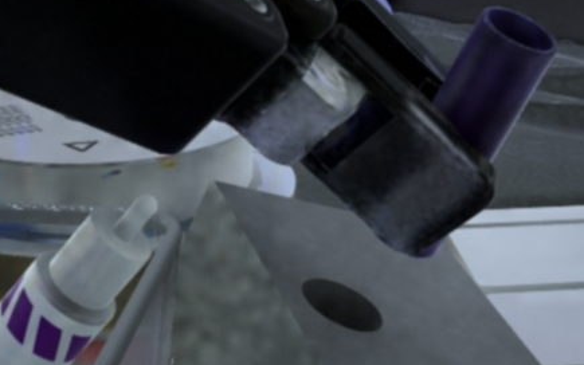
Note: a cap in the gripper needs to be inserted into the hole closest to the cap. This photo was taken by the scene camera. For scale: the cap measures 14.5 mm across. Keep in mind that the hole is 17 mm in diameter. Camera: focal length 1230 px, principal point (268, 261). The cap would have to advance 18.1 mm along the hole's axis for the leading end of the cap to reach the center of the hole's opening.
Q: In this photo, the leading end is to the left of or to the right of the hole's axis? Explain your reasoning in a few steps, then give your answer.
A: Leading end at (403, 232), hole at (342, 304)
Gap along the axis ≈ 18.1 mm
Pushed straight in, it lands at (361, 310)
Its miss has a component of 19.6 px to the right
Scale that way ≈ 5.21 px/mm
Offset = 19.6 / 5.21 = 3.8 mm
Final answer: right
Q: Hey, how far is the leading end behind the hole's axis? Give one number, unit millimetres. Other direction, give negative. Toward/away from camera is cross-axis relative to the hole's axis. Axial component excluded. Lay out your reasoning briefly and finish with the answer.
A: Leading end at (403, 232), hole at (342, 304)
Gap along the axis ≈ 18.1 mm
Pushed straight in, it lands at (361, 310)
Its miss has a component of 4.2 px away from the viewer
Scale that way ≈ 2.19 px/mm
Offset = 4.2 / 2.19 = 1.9 mm
Final answer: +1.9
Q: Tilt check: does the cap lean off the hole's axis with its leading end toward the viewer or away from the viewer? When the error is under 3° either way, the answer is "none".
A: away
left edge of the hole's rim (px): (303, 283)
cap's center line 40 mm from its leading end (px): (506, 55)
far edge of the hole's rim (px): (351, 288)
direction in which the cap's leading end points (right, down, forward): [-0.37, 0.73, 0.57]
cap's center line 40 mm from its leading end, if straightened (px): (506, 42)
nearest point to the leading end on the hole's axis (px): (383, 226)
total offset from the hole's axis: 4.2 mm
